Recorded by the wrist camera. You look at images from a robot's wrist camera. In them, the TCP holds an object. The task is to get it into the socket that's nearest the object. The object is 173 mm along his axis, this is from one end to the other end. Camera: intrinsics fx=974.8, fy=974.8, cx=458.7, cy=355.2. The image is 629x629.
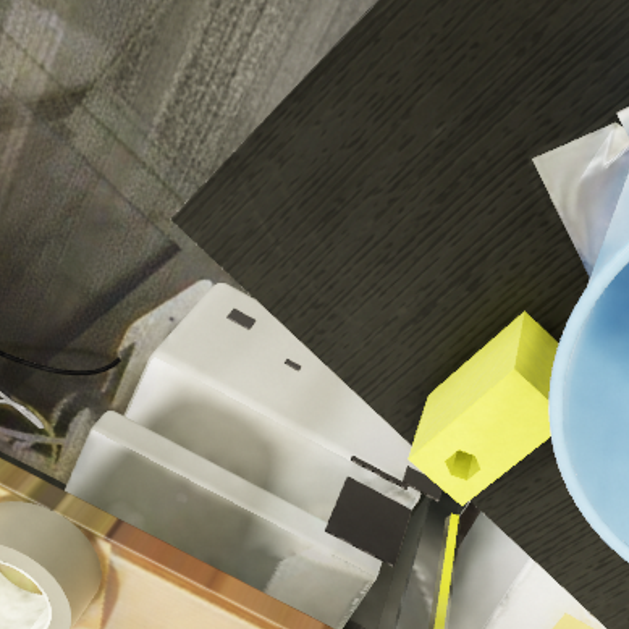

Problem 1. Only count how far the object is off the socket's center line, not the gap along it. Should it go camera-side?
Yes.
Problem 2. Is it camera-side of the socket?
No.
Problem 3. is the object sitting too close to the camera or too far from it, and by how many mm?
too far from the camera, 8.6 mm
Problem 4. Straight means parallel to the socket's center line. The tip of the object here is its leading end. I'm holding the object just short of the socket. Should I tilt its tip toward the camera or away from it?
Toward the camera.
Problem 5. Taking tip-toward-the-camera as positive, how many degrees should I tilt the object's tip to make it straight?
8 degrees
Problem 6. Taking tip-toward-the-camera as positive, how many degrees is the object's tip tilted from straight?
-8 degrees
